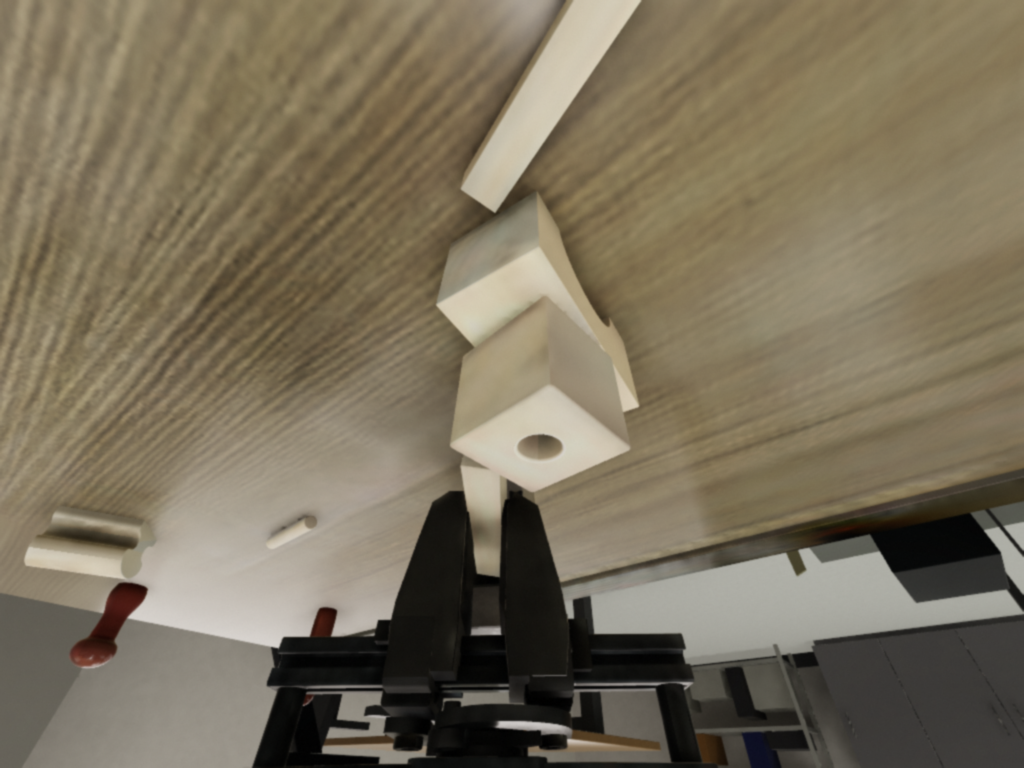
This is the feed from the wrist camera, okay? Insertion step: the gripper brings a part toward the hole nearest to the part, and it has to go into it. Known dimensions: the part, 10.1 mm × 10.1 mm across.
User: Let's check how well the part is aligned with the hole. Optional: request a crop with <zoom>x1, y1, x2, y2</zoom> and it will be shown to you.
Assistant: <zoom>430, 500, 540, 610</zoom>
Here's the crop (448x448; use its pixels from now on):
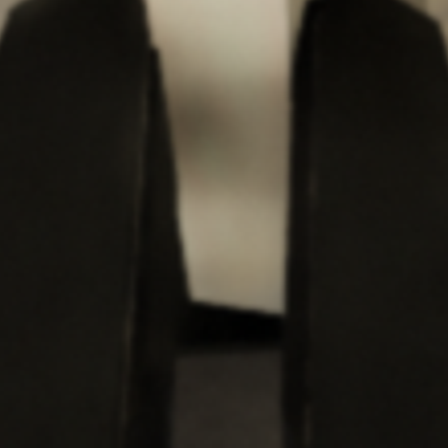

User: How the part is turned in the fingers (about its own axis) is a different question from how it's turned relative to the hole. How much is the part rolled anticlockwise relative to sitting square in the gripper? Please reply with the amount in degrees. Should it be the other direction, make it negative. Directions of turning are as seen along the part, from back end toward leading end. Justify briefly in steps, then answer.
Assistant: Across its leading end, its midline runs from (201, 245) to (309, 261)
Square in the fingers, that would run from (200, 254) to (309, 253)
So it's rolled about 9° clockwise
So: -9

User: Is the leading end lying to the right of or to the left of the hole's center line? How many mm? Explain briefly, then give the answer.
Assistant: Leading end at (255, 253), hole at (237, 276)
Gap along the axis ≈ 3.8 mm
Pushed straight in, it lands at (266, 268)
Its miss has a component of 28.3 px to the right
Scale that way ≈ 10.38 px/mm
Offset = 28.3 / 10.38 = 2.7 mm
So: Right, 2.7 mm

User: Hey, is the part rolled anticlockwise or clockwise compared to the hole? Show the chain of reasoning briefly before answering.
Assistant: Across its leading end, its midline runs from (201, 245) to (309, 261)
Matched to the hole, that would run from (200, 252) to (309, 254)
So it's rolled about 7° clockwise
So: Clockwise

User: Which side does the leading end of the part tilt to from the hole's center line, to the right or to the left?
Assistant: Left

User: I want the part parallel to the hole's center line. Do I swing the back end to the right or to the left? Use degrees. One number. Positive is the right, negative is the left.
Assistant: -13

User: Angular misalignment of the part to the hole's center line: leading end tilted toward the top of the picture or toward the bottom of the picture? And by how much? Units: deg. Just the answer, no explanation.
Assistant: Down, 2 deg

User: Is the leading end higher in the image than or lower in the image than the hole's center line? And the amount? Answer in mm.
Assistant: Higher, 0.5 mm
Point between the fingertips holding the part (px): (237, 29)
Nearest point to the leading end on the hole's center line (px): (226, 261)
